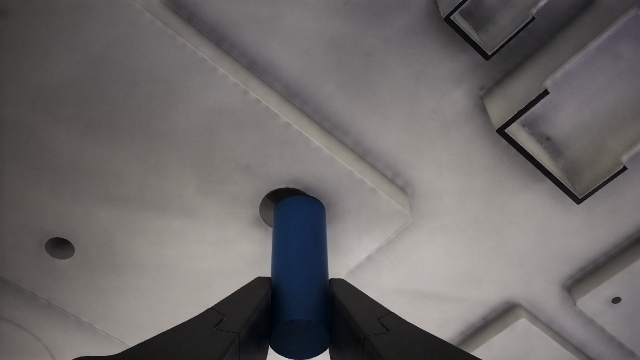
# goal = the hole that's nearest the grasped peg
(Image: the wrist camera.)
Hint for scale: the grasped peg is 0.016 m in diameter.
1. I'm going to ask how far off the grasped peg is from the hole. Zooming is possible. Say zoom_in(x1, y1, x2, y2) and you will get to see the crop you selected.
zoom_in(190, 120, 420, 350)
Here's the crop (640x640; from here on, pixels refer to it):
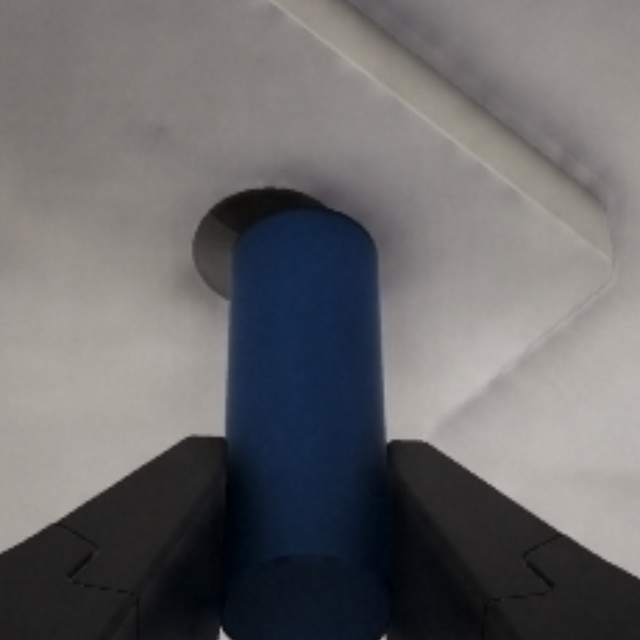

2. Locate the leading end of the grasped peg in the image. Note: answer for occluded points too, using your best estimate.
[304, 258]

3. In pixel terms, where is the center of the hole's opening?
[270, 251]

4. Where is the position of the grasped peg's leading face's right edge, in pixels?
[378, 258]

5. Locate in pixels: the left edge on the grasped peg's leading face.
[231, 258]

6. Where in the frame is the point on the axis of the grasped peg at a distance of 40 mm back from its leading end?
[305, 542]

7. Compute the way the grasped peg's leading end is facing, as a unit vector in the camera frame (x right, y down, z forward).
[-0.02, -0.63, 0.77]

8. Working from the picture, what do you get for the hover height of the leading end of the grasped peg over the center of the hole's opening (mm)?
2 mm

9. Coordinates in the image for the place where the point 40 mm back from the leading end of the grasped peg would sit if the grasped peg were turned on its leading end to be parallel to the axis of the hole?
[305, 520]

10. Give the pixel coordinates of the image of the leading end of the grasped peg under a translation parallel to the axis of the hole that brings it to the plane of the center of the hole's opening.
[304, 249]

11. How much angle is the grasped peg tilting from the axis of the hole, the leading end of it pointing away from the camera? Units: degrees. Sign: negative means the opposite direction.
-4

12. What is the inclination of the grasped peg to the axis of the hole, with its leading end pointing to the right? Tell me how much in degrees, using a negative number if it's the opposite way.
0

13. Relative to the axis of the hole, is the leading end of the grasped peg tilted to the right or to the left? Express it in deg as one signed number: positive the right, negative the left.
0
